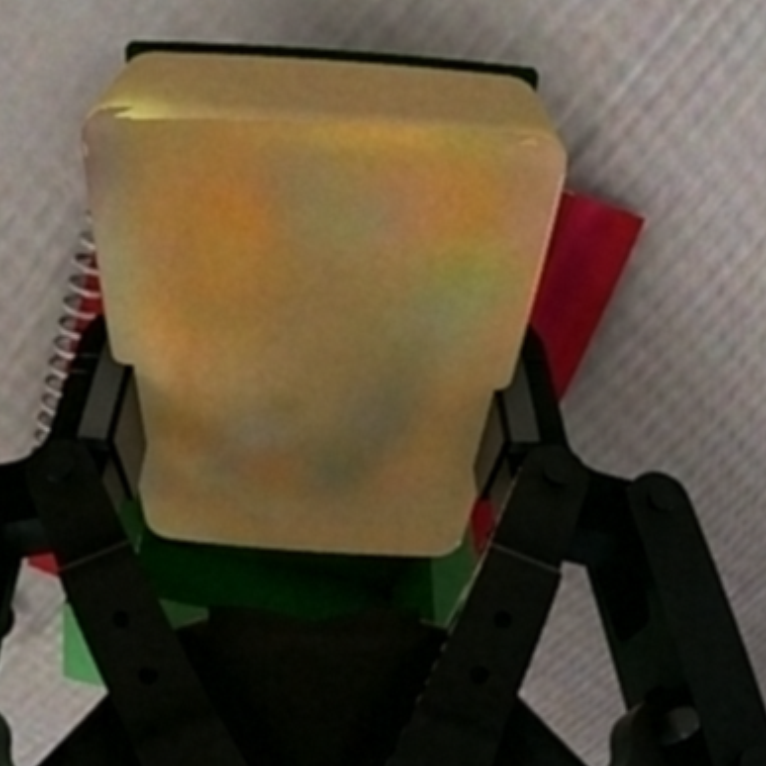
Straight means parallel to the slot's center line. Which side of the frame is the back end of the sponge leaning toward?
Left
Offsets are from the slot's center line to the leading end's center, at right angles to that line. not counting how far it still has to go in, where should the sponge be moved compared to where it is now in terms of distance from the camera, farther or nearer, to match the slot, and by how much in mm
nearer, 11 mm
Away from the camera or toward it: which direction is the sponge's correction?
Toward the camera.
